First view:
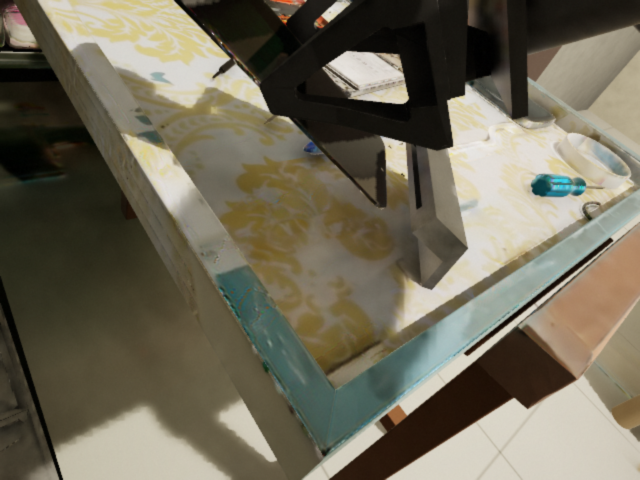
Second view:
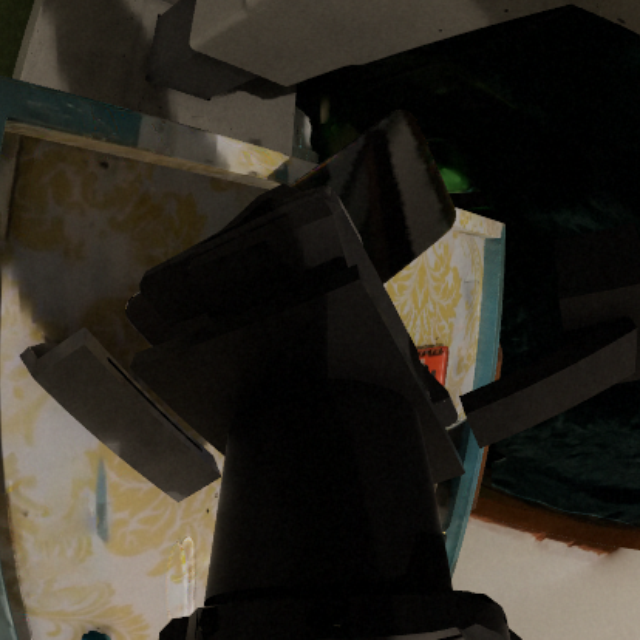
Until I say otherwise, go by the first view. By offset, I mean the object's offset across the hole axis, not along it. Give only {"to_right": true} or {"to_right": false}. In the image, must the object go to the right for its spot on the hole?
{"to_right": true}

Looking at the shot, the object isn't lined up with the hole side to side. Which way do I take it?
Right

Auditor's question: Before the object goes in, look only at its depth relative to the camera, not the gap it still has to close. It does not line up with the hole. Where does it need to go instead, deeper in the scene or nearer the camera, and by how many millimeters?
Deeper in the scene, 9.0 mm

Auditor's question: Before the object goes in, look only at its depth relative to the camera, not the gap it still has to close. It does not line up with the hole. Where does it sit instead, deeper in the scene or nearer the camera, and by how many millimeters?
Nearer the camera, 9.0 mm

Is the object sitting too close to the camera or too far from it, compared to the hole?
Too close

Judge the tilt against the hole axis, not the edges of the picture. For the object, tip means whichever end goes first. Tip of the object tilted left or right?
Left

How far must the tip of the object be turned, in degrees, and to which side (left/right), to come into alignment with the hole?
3 degrees, right

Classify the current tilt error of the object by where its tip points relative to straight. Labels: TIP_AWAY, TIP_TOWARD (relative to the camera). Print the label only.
TIP_AWAY

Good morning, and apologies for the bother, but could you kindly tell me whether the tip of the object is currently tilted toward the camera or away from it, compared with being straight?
Away

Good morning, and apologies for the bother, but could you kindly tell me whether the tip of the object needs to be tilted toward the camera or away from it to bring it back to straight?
Toward
